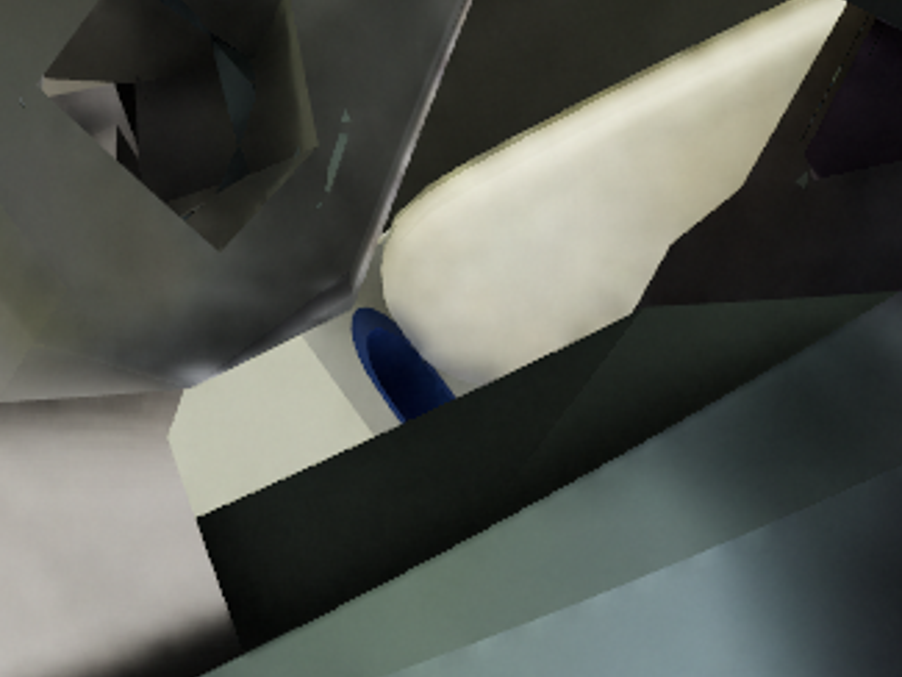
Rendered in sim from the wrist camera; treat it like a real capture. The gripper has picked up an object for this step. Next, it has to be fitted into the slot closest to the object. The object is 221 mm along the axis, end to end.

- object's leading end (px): (406, 331)
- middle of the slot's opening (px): (438, 423)
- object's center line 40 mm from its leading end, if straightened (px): (702, 160)
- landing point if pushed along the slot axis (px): (391, 339)

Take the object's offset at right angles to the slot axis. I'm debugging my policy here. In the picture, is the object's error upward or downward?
Upward

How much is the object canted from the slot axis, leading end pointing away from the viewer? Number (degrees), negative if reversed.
-7

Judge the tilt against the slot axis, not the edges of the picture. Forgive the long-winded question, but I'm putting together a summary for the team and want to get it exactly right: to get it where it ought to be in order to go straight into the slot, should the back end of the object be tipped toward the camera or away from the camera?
Toward

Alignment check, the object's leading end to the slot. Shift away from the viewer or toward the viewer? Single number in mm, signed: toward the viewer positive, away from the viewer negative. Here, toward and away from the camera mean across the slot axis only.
0
